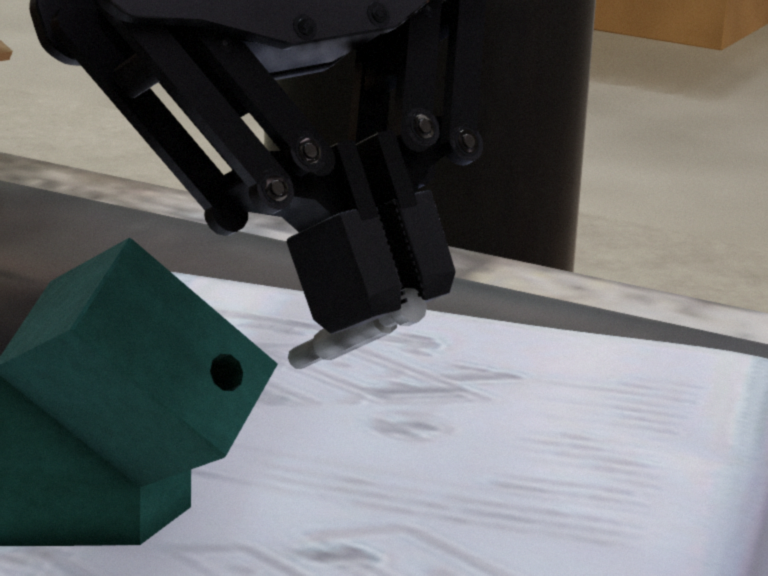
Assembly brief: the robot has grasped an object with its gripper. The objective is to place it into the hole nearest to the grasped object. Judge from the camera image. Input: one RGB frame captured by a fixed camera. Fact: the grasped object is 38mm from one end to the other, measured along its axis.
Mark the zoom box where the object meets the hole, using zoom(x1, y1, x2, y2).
zoom(170, 270, 410, 510)
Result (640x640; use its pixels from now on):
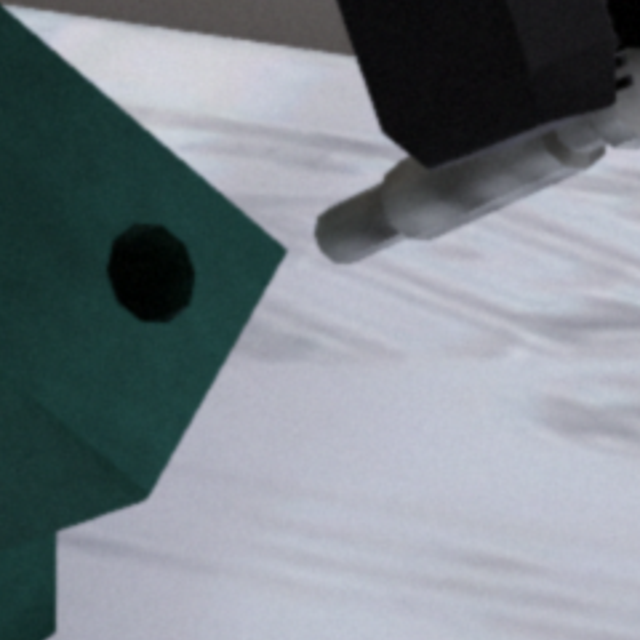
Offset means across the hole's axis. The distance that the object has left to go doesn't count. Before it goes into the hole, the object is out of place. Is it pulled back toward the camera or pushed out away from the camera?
Pushed out
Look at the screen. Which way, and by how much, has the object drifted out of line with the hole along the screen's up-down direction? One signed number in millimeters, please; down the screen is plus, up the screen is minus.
+2.7 mm
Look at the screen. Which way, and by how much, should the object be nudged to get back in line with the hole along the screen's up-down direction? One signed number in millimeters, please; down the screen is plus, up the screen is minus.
-2.7 mm
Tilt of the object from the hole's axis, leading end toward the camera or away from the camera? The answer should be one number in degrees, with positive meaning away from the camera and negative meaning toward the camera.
1
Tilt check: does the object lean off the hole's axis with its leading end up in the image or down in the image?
Down
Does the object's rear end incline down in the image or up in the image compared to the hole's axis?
Up
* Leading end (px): (339, 235)
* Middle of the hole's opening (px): (151, 273)
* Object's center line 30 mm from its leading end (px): (577, 125)
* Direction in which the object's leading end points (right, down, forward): [-0.57, 0.28, 0.78]
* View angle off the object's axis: 36°
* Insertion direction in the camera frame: [-0.59, 0.25, 0.77]
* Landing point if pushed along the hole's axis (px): (209, 288)
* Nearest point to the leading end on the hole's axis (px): (281, 219)
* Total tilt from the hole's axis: 2°
